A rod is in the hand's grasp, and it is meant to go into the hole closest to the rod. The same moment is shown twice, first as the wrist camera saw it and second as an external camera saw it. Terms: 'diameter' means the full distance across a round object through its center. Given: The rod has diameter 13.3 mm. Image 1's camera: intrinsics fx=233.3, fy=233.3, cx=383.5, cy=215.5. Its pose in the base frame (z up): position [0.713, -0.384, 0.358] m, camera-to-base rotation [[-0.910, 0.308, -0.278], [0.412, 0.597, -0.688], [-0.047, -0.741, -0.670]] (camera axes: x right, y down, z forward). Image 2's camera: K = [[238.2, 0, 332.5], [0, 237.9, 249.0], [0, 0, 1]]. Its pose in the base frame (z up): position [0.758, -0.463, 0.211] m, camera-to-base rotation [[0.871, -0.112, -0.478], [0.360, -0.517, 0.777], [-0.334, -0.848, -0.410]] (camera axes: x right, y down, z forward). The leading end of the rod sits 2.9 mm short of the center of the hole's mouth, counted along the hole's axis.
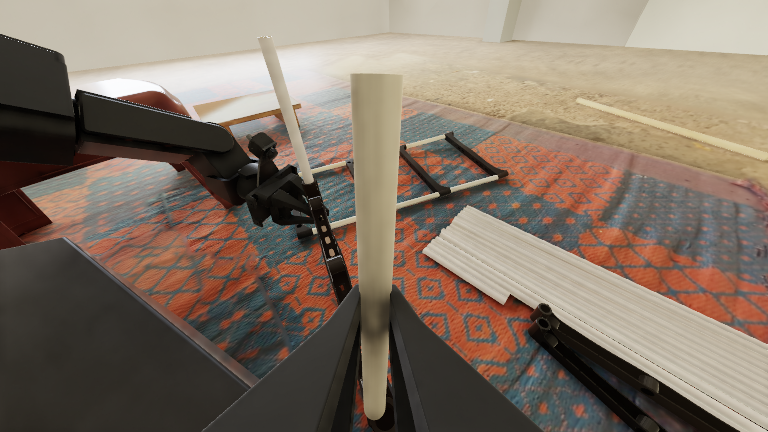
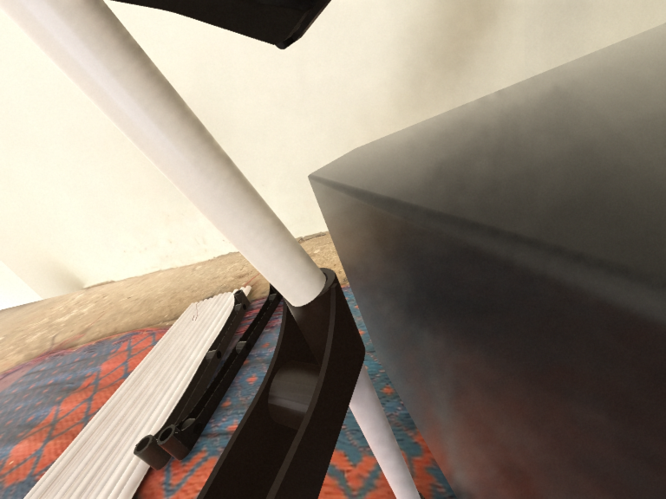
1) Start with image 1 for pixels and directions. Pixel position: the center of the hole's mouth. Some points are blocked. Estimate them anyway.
(385, 416)
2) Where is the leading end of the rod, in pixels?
(374, 406)
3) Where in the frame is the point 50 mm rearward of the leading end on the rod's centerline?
(374, 361)
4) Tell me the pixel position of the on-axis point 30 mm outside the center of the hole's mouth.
(382, 406)
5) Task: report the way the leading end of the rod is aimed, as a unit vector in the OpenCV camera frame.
[-0.02, 0.87, 0.49]
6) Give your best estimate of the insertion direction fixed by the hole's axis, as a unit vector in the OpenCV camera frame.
[0.05, 0.74, 0.67]
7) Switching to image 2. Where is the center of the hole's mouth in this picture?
(309, 283)
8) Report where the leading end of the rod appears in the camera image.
(307, 288)
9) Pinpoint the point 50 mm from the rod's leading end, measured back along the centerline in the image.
(171, 135)
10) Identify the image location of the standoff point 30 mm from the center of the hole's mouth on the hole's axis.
(270, 201)
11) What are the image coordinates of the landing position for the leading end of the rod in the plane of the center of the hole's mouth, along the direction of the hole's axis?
(311, 295)
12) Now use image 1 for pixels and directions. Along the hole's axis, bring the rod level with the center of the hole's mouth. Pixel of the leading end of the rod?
(374, 407)
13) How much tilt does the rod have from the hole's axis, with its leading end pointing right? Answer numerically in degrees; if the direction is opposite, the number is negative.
-4
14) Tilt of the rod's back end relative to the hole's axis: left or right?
right
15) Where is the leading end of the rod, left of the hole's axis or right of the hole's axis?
left
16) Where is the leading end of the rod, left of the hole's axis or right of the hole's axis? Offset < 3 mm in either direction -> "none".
left
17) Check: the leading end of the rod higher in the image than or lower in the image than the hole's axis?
higher
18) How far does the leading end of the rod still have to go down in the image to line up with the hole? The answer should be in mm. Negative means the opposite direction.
4.1
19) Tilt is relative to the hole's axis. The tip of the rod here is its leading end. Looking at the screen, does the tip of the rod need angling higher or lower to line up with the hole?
Higher
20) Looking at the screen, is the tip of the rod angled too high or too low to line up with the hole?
Too low
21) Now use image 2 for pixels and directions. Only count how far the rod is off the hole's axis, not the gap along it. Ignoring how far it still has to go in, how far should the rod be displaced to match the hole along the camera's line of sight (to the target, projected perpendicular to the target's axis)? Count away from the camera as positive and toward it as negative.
+7.4 mm
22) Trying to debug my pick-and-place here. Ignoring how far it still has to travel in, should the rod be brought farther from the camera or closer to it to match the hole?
Farther
